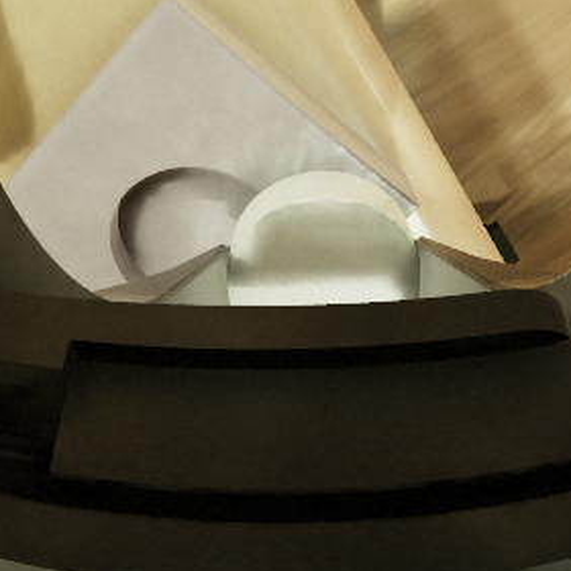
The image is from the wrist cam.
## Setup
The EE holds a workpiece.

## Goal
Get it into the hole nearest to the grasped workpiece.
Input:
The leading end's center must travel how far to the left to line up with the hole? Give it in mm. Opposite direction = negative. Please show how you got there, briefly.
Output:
Leading end at [322, 253], hole at [196, 247]
Gap along the axis ≈ 8.3 mm
Pushed straight in, it lands at [320, 237]
Its miss has a component of 123.1 px to the right
Scale that way ≈ 3.9 px/mm
Offset = 123.1 / 3.9 = 31.6 mm
So: 31.6
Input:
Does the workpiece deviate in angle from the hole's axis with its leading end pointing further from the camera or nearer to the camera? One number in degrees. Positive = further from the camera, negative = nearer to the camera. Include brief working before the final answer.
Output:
If it were straight, the workpiece would be seen about 32° from end-on
It's seen about 27° from end-on
Its back end leans 32 - 27 = 5° nearer to the camera, so its leading end points further from the camera
So: 5
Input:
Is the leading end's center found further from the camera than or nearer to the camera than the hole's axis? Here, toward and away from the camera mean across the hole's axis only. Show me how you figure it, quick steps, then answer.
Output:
Leading end at [322, 253], hole at [196, 247]
Gap along the axis ≈ 8.3 mm
Pushed straight in, it lands at [320, 237]
Its miss has a component of 17.9 px nearer to the camera
Scale that way ≈ 3.26 px/mm
Offset = 17.9 / 3.26 = 5.5 mm
So: nearer
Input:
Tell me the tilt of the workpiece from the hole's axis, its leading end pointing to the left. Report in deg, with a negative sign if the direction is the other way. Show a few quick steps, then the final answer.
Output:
Leading end at [322, 253]
10 mm back along its center line: [323, 272]
If it were straight, that would be at [325, 274]
The difference has a component of 1.8 px to the left
At about 4.31 px/mm, that's 1.8 / 4.31 = 0.4 mm
Its back end leans asin(0.4 / 10) = 2° that way, so its leading end points to the right
So: -2
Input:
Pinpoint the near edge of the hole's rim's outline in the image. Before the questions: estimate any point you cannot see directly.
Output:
[198, 167]
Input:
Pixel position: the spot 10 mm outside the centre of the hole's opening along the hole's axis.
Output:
[192, 267]
